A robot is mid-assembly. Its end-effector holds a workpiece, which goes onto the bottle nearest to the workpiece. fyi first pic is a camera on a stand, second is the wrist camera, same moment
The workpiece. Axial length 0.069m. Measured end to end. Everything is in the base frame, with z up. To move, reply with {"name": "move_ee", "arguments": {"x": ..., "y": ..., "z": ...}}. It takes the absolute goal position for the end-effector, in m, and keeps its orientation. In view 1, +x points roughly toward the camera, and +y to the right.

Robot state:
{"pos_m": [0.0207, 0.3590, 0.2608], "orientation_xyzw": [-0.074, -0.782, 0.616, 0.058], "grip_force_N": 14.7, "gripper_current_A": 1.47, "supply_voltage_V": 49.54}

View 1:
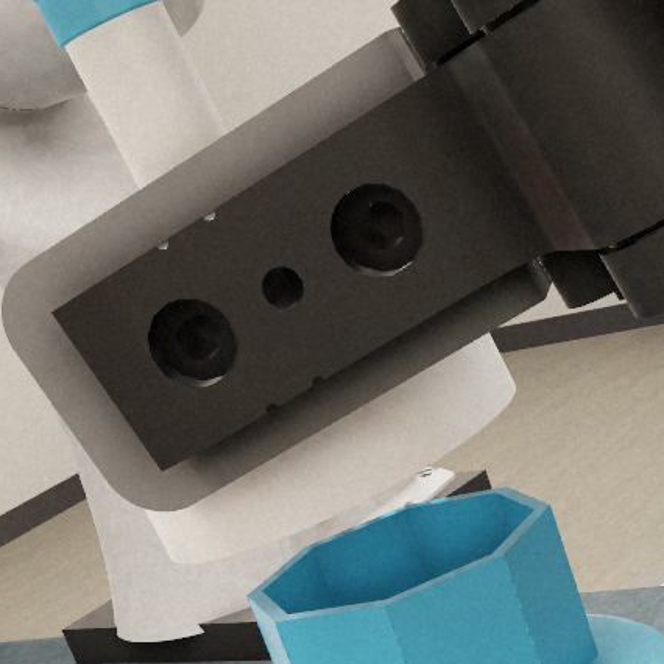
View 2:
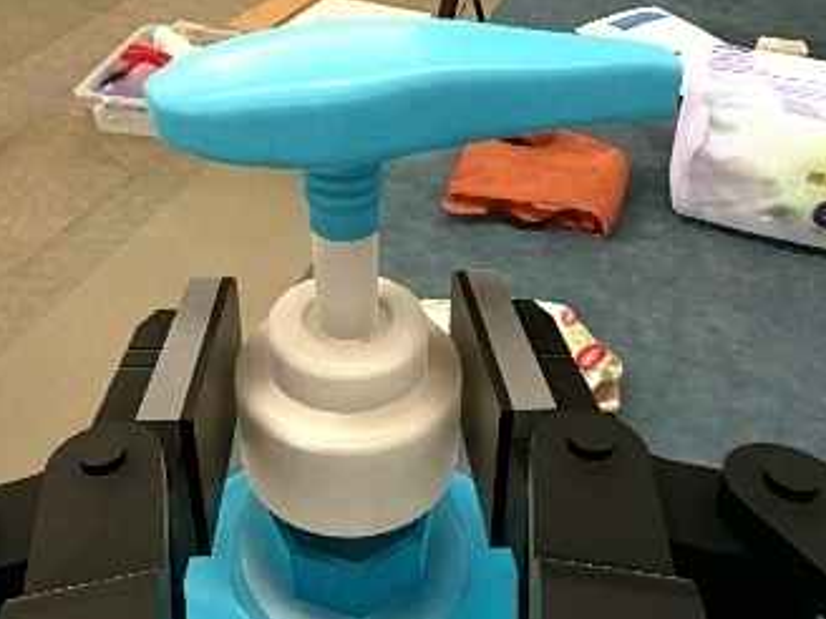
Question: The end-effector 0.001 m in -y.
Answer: {"name": "move_ee", "arguments": {"x": 0.0207, "y": 0.3580, "z": 0.2608}}
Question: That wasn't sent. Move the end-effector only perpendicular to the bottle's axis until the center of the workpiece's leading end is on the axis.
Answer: {"name": "move_ee", "arguments": {"x": 0.0214, "y": 0.3612, "z": 0.2608}}
